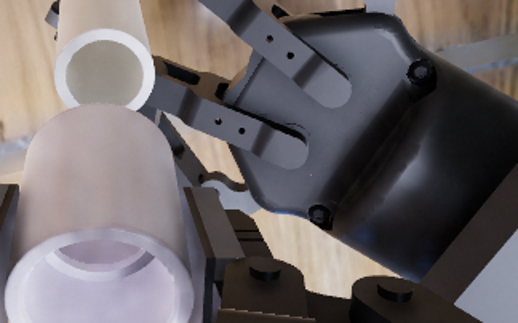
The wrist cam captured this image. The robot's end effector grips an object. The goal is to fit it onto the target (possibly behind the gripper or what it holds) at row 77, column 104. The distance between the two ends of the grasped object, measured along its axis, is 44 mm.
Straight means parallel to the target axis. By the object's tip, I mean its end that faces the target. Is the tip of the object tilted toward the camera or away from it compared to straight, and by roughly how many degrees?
Toward the camera, 3°
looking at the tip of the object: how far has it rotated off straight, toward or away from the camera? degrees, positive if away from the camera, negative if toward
-3°
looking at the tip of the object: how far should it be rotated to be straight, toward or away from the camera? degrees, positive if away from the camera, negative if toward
+3°
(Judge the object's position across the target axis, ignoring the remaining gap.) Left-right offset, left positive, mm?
2.3 mm
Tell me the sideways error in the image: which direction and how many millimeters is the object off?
Left, 2.3 mm
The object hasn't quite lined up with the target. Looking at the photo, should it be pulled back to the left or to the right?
It should be pulled back to the right.
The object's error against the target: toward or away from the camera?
Away
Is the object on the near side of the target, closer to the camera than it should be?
No
